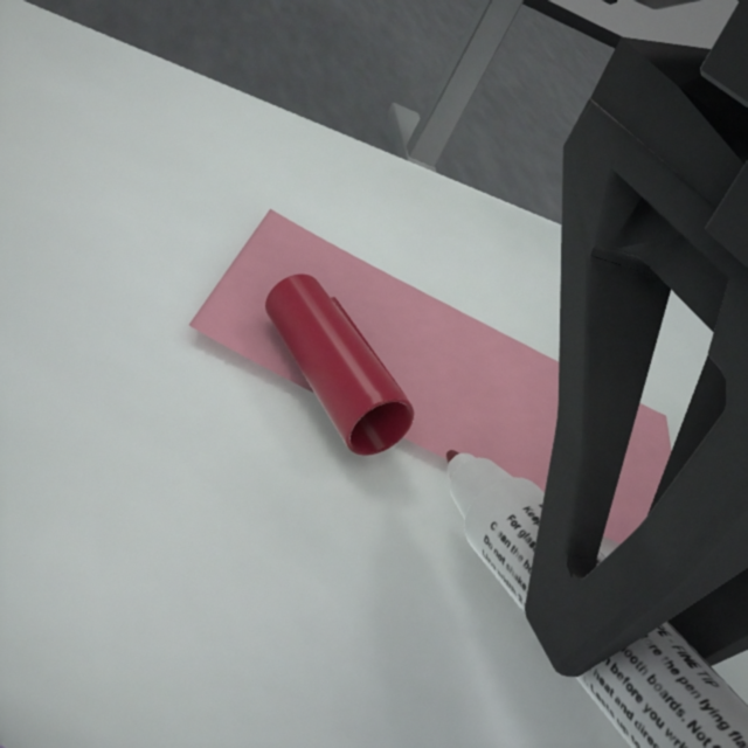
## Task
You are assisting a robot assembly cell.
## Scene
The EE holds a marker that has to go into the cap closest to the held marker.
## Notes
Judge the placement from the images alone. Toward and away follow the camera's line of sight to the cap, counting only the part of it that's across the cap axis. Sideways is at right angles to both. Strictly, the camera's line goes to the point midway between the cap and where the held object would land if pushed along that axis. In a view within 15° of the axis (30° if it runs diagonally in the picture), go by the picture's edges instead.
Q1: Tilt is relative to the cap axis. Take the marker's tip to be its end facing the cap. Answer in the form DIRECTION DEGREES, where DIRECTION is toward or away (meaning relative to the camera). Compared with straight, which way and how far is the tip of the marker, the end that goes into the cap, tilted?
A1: away 19
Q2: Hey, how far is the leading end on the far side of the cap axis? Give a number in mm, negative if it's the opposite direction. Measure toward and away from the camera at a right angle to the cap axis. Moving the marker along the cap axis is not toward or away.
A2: 6.0
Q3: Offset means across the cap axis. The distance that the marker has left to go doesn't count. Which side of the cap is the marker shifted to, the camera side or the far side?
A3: The far side, 6.0 mm.
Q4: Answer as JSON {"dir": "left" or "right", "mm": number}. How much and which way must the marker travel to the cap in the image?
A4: {"dir": "left", "mm": 8.4}
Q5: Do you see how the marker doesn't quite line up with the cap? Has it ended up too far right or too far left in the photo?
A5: It's ended up too far right.
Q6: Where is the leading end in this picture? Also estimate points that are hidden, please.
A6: (448, 451)
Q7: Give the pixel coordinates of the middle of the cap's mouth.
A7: (381, 428)
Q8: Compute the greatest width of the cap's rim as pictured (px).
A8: 67 px
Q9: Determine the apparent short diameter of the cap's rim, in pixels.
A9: 39 px
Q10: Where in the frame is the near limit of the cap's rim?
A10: (369, 411)
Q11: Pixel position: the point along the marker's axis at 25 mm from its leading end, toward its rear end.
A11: (503, 515)
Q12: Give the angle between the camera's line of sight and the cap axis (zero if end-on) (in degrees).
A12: 54 degrees
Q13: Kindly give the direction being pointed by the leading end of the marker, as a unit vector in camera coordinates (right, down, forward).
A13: [-0.36, -0.41, 0.84]
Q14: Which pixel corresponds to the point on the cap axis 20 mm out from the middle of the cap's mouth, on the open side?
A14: (428, 498)
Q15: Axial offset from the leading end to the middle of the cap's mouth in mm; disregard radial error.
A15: 9.9 mm
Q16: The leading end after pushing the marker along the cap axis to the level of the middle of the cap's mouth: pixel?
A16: (424, 418)
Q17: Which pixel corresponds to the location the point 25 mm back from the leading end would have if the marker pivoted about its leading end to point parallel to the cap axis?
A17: (513, 542)
